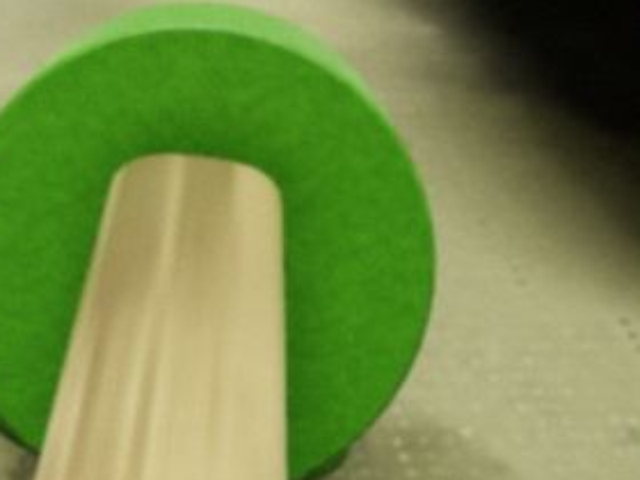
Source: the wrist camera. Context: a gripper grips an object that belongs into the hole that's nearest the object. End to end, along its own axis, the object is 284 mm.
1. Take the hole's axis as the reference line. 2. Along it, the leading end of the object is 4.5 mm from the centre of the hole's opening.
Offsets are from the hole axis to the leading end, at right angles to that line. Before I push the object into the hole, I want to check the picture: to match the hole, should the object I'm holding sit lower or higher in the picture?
lower
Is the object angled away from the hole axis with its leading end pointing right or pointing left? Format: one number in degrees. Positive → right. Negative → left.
+0.6
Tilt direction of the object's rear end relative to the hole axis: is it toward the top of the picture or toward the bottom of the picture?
Down
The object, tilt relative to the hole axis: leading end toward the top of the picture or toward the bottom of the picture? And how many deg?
Up, 8.7°
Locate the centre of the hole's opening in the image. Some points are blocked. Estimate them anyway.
(185, 281)
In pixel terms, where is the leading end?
(192, 216)
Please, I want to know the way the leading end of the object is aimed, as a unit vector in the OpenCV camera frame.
[0.11, -0.54, 0.83]
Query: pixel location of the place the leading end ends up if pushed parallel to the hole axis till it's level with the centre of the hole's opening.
(193, 208)
